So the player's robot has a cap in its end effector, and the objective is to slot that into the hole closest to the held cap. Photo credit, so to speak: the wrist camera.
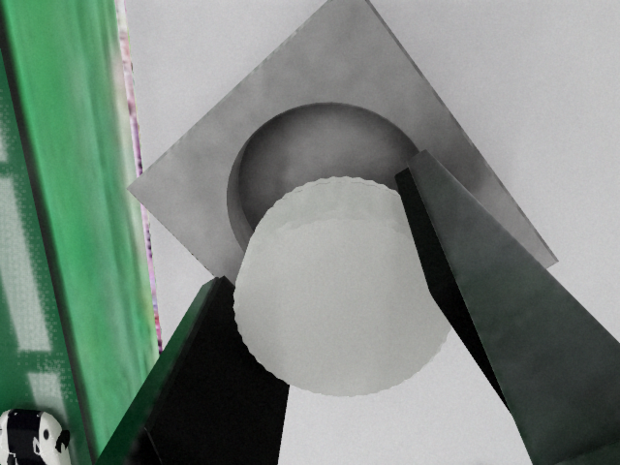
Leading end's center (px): (342, 264)
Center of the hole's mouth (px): (328, 207)
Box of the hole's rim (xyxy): [226, 102, 433, 296]
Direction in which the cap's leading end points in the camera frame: [0.06, -0.41, 0.91]
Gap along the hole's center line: 4.5 mm
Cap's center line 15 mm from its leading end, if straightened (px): (339, 303)
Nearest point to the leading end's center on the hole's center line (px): (327, 215)
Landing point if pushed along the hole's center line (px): (342, 255)

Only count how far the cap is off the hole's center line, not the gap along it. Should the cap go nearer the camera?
Yes

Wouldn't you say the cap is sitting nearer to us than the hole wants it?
No

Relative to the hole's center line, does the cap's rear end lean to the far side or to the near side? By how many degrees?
Far side, 0.5 degrees

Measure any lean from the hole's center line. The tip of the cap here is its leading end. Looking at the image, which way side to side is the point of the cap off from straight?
Left

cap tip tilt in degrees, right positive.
-1.8

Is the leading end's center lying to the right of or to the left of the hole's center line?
Right

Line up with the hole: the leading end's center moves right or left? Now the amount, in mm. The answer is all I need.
Left, 4.0 mm
